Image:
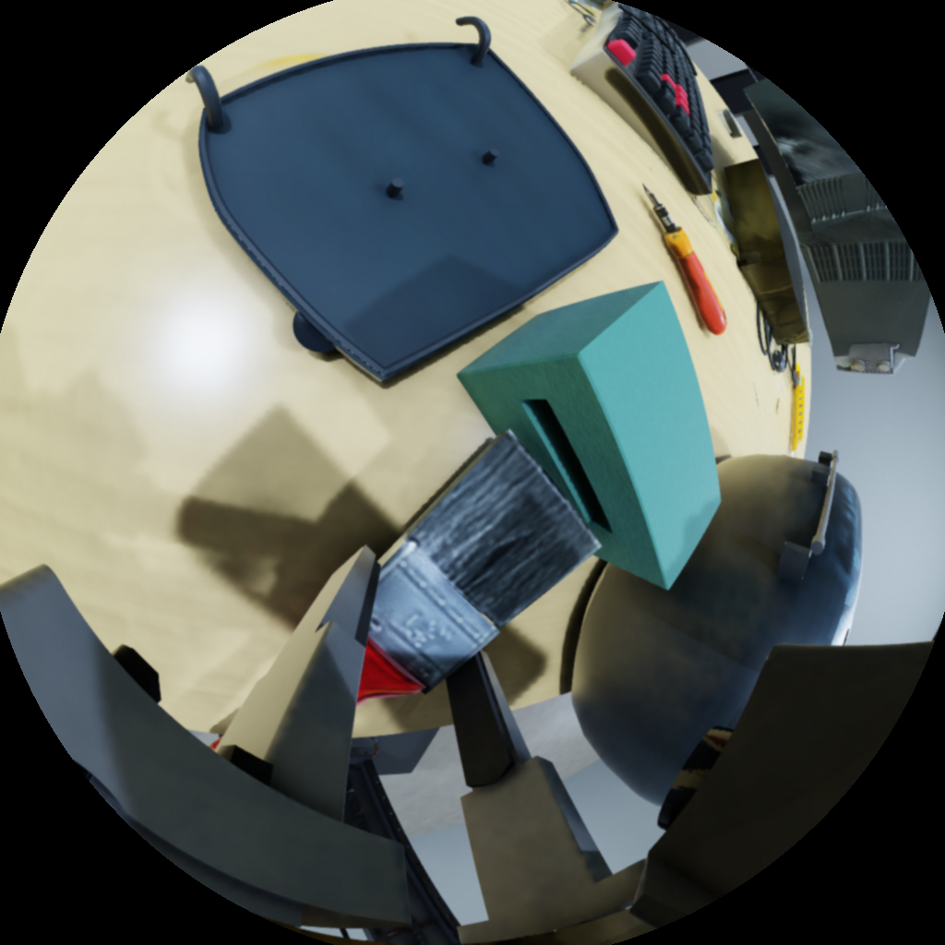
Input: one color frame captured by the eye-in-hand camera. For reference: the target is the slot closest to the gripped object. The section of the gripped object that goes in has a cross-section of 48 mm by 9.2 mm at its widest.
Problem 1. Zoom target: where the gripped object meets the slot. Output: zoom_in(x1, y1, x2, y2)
zoom_in(210, 260, 670, 720)
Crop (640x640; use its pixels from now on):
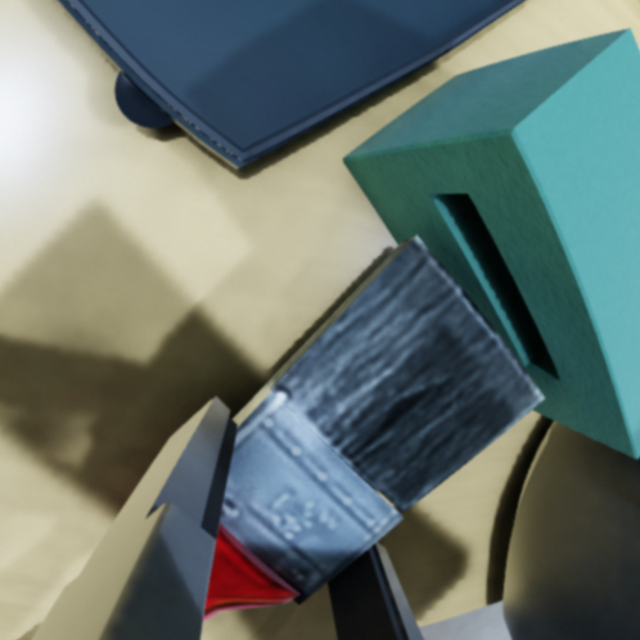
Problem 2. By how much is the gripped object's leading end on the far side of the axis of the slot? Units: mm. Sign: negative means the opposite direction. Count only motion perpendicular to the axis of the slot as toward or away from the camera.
9.7
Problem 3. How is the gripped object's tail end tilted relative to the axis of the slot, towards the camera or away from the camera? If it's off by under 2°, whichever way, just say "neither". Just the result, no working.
neither
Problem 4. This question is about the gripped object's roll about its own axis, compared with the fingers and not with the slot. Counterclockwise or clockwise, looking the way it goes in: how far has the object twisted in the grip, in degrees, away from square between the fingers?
counterclockwise, 3.6 degrees
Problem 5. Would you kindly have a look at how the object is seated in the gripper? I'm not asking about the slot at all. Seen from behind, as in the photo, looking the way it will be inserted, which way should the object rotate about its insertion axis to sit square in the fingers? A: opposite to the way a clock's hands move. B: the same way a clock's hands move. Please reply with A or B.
B
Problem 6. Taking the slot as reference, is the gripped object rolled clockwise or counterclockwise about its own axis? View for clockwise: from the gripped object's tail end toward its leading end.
counterclockwise
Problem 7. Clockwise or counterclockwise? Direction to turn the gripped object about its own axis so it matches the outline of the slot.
clockwise
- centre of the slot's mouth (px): (503, 295)
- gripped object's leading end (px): (478, 321)
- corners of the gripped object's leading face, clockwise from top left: (403, 240), (418, 233), (546, 397), (524, 392)
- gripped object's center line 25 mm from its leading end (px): (399, 401)
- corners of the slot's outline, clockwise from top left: (429, 193), (468, 193), (561, 381), (525, 367)
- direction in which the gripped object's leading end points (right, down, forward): [0.72, -0.66, 0.23]
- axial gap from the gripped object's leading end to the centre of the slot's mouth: 4.1 mm
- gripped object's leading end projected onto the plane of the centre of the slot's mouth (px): (489, 308)
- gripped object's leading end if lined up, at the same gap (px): (491, 309)
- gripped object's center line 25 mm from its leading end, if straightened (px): (400, 402)
